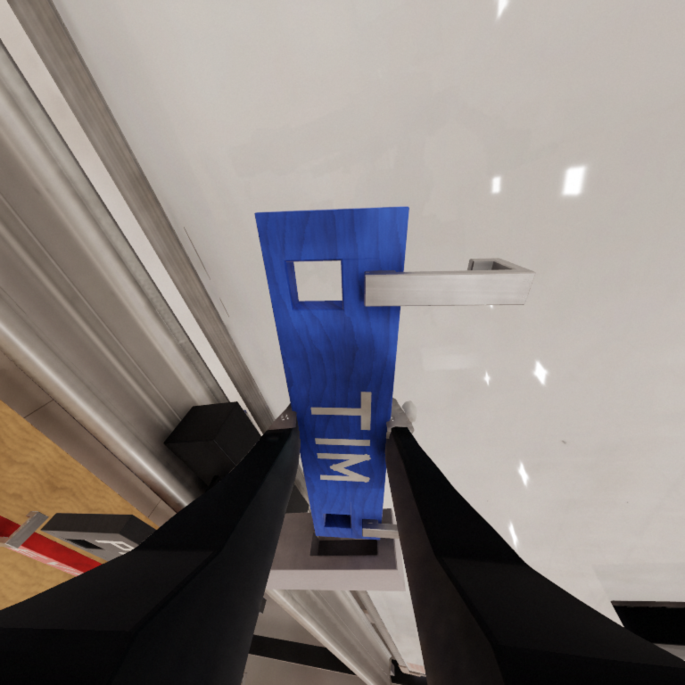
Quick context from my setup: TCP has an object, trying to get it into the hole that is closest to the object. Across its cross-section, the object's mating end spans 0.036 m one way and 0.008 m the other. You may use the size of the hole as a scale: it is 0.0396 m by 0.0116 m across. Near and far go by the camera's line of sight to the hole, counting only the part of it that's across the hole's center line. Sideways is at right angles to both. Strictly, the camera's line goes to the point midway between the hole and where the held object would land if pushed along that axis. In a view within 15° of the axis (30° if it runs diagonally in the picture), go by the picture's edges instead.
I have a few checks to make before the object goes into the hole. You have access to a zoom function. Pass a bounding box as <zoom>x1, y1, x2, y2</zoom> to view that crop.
<zoom>110, 320, 420, 630</zoom>
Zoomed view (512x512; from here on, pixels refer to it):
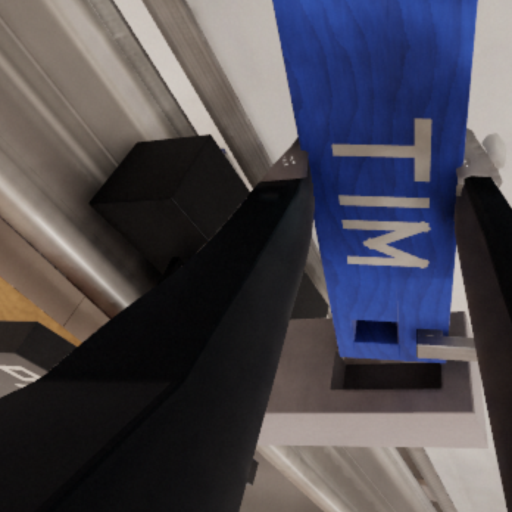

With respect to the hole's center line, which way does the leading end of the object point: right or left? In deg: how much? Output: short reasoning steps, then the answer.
Leading end at (392, 346)
50 mm back along its center line: (388, 260)
If it were straight, that would be at (350, 270)
The difference has a component of 37.7 px right
At about 3.76 px/mm, that's 37.7 / 3.76 = 10.0 mm
Its back end leans asin(10.0 / 50) = 12° that way, so its leading end points left
Final answer: 12 degrees left
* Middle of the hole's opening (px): (385, 368)
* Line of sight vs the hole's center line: 23 degrees
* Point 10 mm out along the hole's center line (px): (378, 356)
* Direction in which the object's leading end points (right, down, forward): [0.04, 0.87, 0.49]
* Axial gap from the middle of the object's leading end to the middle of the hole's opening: 9.3 mm
